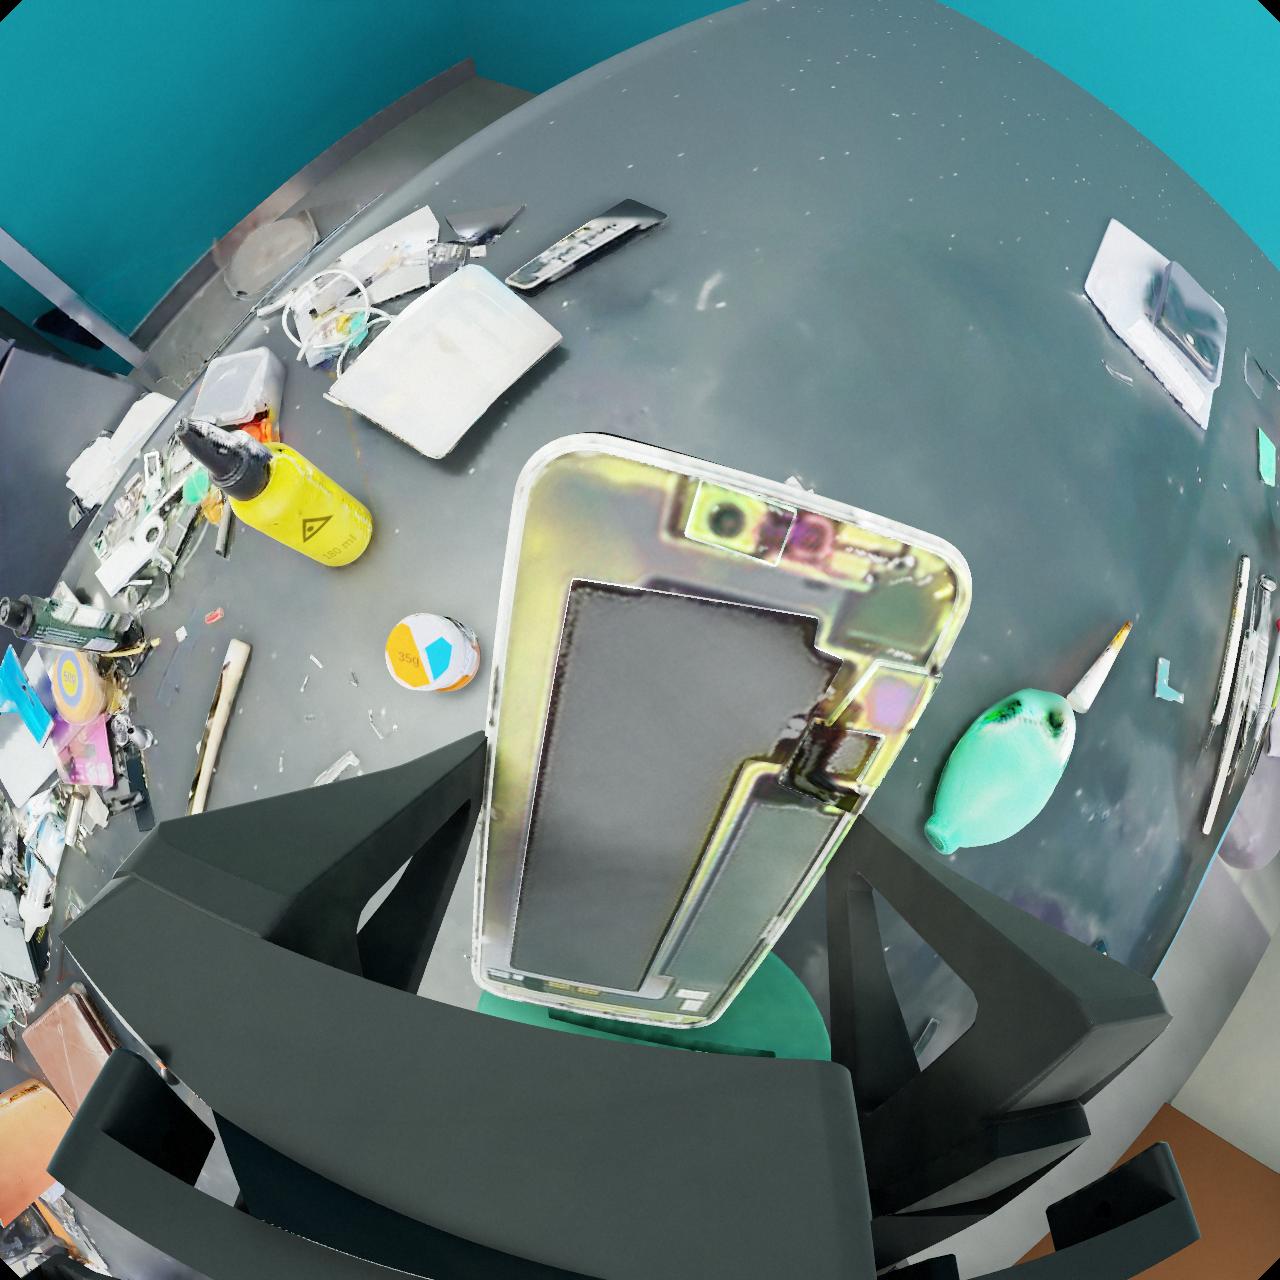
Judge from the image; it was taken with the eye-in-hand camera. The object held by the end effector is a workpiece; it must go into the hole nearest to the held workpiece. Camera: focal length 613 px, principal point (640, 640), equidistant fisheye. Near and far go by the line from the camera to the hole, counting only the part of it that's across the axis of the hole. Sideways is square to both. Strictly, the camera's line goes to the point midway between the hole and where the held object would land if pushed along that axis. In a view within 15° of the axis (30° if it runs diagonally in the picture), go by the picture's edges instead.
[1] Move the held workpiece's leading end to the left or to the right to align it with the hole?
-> right
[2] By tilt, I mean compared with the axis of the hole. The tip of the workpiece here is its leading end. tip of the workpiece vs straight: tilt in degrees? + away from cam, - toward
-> +3°
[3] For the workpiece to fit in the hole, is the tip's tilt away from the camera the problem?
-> Yes
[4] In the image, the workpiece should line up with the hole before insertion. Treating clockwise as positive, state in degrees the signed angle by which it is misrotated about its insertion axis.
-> -5°
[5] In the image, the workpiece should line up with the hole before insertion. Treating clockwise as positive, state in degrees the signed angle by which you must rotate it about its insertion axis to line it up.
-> +5°
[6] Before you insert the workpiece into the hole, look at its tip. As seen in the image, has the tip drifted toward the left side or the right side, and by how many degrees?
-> The left side, 2 degrees
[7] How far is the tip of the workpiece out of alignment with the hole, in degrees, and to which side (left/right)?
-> 2 degrees, left
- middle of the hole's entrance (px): (663, 1039)
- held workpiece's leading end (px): (589, 1012)
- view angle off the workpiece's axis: 26°
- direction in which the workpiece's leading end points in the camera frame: [-0.23, 0.84, 0.49]
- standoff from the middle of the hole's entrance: 8.0 mm
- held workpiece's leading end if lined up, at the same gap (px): (670, 1029)
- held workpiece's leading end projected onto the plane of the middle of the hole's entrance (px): (585, 1023)
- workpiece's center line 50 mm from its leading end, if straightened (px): (621, 925)
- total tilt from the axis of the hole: 4°
